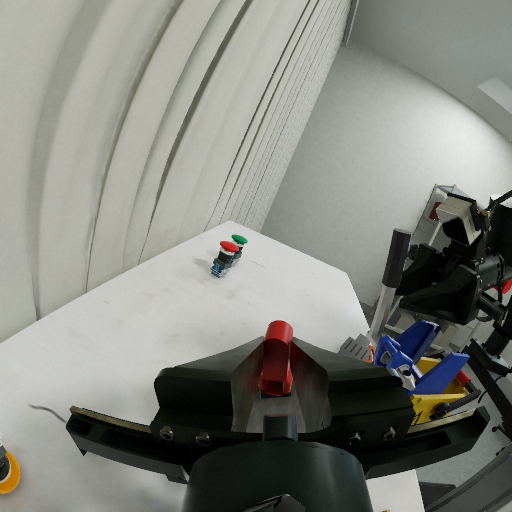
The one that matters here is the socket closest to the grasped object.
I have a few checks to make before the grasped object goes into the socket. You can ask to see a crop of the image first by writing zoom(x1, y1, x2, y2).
zoom(210, 280, 350, 420)
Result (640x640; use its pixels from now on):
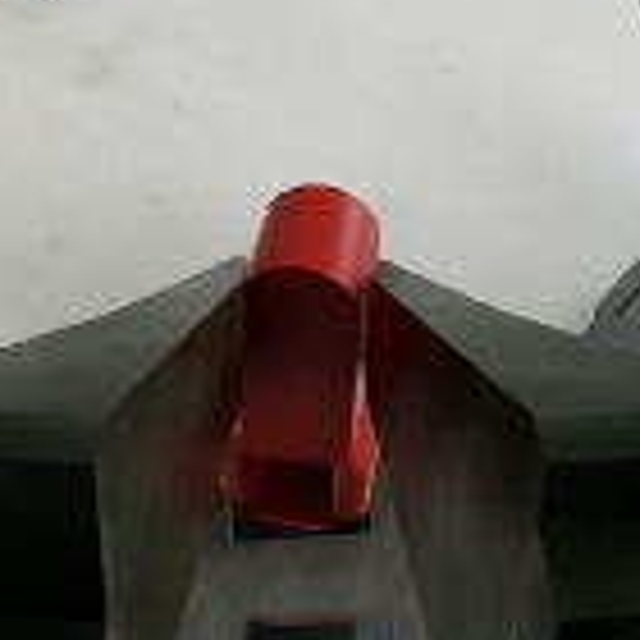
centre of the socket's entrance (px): [301, 481]
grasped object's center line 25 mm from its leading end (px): [305, 393]
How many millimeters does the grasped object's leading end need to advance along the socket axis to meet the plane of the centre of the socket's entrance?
Hard to tell when looking along the axis: about 0 to 12 mm. A side view would settle it.
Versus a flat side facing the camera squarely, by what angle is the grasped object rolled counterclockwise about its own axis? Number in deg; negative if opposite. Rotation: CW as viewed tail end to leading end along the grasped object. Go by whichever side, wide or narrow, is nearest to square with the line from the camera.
-9.4
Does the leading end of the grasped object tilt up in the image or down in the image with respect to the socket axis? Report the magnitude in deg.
22.6 degrees down
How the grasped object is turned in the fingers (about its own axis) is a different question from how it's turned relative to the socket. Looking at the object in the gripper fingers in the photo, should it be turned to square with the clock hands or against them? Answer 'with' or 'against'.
against
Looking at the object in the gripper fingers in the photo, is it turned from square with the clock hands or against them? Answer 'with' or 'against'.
with
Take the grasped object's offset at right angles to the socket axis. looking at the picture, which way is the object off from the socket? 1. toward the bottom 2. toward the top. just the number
1
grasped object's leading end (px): [301, 489]
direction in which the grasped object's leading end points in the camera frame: [0.02, 0.89, 0.46]
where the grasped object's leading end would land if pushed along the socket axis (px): [301, 493]
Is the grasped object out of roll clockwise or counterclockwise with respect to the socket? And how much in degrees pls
16.3 degrees clockwise
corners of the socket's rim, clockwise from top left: [220, 432], [373, 419], [384, 529], [227, 542]
